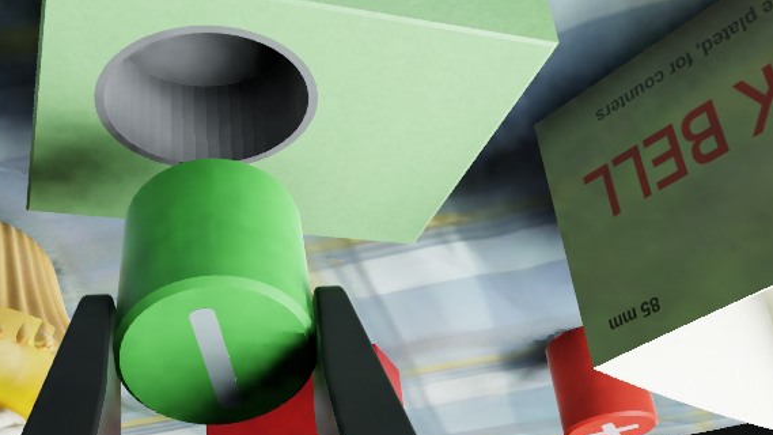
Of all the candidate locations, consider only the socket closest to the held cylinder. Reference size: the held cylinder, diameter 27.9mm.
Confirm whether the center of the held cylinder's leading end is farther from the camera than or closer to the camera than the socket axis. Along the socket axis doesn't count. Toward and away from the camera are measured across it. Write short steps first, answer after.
Leading end at [213, 229], socket at [207, 104]
Gap along the axis ≈ 15.9 mm
Pushed straight in, it lands at [210, 149]
Its miss has a component of 45.3 px farther from the camera
Scale that way ≈ 3.83 px/mm
Offset = 45.3 / 3.83 = 11.8 mm
So: Farther

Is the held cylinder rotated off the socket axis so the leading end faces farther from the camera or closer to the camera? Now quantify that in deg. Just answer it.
22 deg farther
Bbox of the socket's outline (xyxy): [103, 33, 308, 163]
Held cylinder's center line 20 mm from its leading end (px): [215, 311]
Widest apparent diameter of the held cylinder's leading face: 176 px
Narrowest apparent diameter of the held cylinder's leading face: 141 px
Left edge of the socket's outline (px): [104, 105]
